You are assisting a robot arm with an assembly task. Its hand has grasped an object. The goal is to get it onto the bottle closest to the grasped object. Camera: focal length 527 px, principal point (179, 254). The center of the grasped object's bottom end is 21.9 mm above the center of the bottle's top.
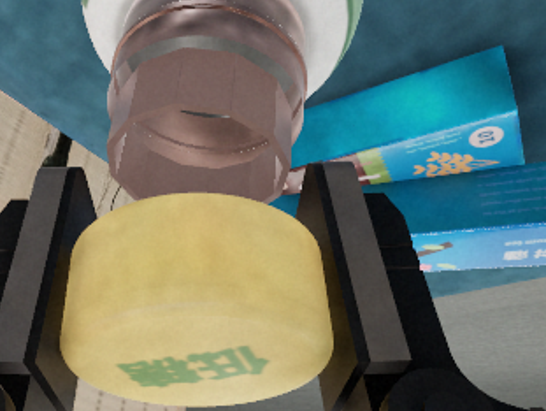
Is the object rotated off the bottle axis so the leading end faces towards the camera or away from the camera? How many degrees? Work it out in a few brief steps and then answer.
If it were straight, the object would be seen about 63° from end-on
It's seen about 58° from end-on
Its back end leans 63 - 58 = 5° towards the camera, so its leading end points away from the camera
Answer: 5 degrees away
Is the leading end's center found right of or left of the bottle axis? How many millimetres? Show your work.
Leading end at (195, 270), bottle at (196, 171)
Gap along the axis ≈ 21.9 mm
Pushed straight on, it lands at (208, 166)
Its miss has a component of 10.9 px right
Scale that way ≈ 5.35 px/mm
Offset = 10.9 / 5.35 = 2.0 mm
Answer: 2.0 mm right
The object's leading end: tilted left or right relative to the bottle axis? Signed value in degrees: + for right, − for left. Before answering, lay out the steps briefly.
Leading end at (195, 270)
10 mm back along its center line: (195, 325)
If it were straight, that would be at (188, 327)
The difference has a component of 6.9 px right
At about 6.42 px/mm, that's 6.9 / 6.42 = 1.1 mm
Its back end leans asin(1.1 / 10) = 6° that way, so its leading end points left
Answer: -6
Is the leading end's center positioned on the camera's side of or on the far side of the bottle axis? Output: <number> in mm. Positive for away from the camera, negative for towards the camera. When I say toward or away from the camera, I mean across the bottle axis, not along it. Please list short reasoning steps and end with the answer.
Leading end at (195, 270), bottle at (196, 171)
Gap along the axis ≈ 21.9 mm
Pushed straight on, it lands at (208, 166)
Its miss has a component of 6.7 px towards the camera
Scale that way ≈ 3.33 px/mm
Offset = 6.7 / 3.33 = 2.0 mm
Answer: -2.0
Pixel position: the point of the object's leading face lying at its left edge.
(72, 266)
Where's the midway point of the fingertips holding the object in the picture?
(194, 220)
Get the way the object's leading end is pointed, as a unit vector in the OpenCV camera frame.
[0.01, -0.83, 0.55]
